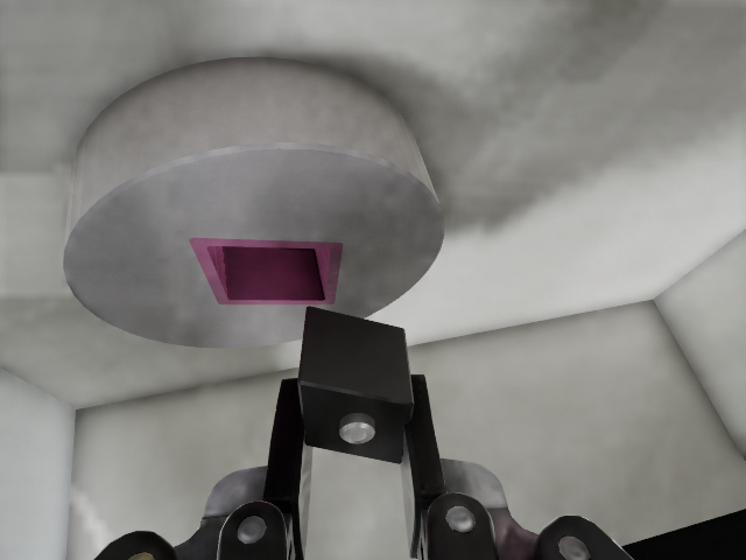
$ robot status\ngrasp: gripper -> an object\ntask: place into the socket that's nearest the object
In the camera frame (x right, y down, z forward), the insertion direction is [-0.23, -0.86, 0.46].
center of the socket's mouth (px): [274, 277]
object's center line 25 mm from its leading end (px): [354, 428]
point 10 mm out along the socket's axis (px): [280, 313]
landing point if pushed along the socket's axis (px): [343, 299]
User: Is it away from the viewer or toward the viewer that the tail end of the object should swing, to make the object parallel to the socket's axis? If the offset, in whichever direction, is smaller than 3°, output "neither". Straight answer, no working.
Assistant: away
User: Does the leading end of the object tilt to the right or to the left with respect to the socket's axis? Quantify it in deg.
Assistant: right, 11°
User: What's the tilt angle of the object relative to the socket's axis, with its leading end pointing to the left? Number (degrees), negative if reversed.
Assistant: -11
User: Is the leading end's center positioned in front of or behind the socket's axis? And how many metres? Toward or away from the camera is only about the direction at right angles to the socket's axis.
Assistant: behind, 0.0198 m
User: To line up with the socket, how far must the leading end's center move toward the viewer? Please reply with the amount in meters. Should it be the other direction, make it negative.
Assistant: 0.0198
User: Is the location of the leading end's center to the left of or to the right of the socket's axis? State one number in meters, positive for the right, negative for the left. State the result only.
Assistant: 0.0166
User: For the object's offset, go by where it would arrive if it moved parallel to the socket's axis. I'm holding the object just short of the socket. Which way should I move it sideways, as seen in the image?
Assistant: Left.
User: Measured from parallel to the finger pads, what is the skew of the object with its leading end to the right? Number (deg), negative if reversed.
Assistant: 1
